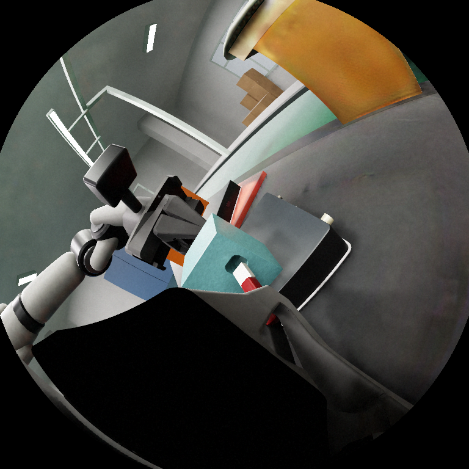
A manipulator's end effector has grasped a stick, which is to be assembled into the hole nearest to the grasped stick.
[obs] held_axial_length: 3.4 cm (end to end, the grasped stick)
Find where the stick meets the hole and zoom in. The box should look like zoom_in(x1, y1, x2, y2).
zoom_in(170, 220, 270, 320)
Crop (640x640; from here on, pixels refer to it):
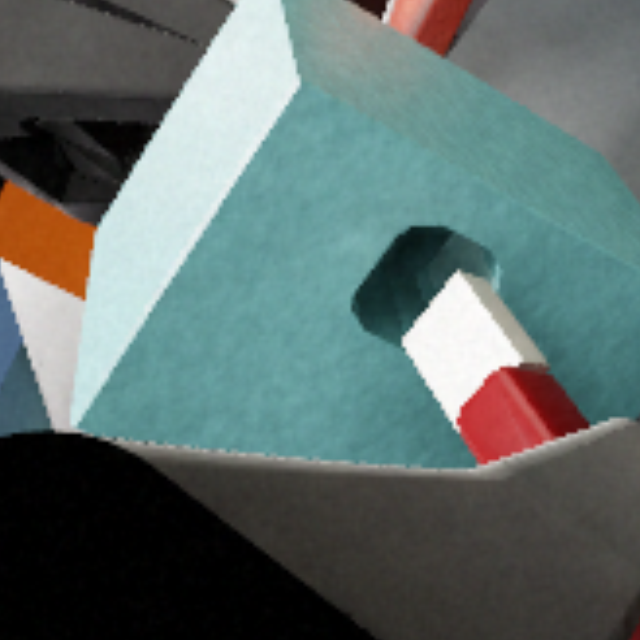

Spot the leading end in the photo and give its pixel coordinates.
(443, 309)

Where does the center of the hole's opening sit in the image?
(426, 291)

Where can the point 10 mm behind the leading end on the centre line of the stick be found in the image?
(502, 396)

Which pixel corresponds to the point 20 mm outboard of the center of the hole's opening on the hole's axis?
(481, 444)

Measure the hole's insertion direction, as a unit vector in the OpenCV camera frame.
[-0.18, -0.38, 0.91]

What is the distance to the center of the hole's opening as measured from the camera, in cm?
9.3 cm

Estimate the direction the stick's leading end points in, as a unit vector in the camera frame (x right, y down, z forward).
[-0.43, -0.53, 0.73]

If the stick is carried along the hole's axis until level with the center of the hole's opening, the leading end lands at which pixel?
(433, 282)

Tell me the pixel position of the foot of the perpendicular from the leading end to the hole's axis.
(436, 318)

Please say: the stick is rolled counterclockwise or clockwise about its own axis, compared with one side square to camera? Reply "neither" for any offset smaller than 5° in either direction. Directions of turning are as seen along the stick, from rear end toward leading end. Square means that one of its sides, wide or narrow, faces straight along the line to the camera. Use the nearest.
counterclockwise

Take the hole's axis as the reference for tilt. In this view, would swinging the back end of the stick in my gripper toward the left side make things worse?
No

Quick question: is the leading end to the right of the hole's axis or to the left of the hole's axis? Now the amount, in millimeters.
0.7 mm right

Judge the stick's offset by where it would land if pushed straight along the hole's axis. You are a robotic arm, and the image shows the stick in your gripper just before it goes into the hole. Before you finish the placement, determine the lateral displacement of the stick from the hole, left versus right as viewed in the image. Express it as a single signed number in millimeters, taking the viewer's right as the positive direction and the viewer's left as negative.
+0.7 mm

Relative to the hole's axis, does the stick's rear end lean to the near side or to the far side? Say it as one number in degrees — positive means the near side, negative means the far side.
-16

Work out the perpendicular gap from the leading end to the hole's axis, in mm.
1.0
